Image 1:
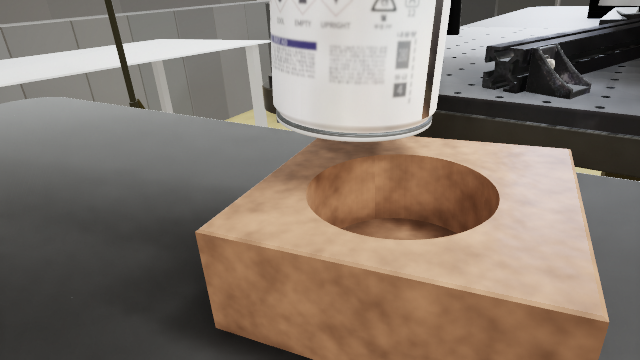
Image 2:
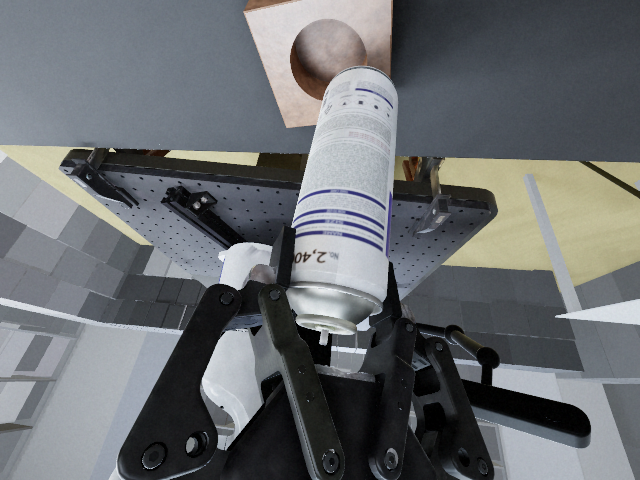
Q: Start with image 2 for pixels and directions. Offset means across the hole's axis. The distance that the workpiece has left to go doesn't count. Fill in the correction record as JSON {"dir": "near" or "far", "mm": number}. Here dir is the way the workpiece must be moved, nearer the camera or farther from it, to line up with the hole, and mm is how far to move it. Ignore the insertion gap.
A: {"dir": "near", "mm": 18}

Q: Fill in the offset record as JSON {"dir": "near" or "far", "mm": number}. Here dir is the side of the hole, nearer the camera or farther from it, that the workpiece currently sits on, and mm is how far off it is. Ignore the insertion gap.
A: {"dir": "far", "mm": 18}

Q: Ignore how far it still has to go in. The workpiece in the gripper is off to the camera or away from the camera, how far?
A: Away from the camera, 18 mm.

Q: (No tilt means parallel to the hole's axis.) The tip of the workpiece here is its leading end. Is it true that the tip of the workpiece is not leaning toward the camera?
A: No

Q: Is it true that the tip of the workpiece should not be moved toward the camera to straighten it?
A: Yes

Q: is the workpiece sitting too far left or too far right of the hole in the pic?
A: too far right

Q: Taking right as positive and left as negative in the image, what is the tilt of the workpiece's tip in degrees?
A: 4°

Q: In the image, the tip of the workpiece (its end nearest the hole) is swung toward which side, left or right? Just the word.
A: right
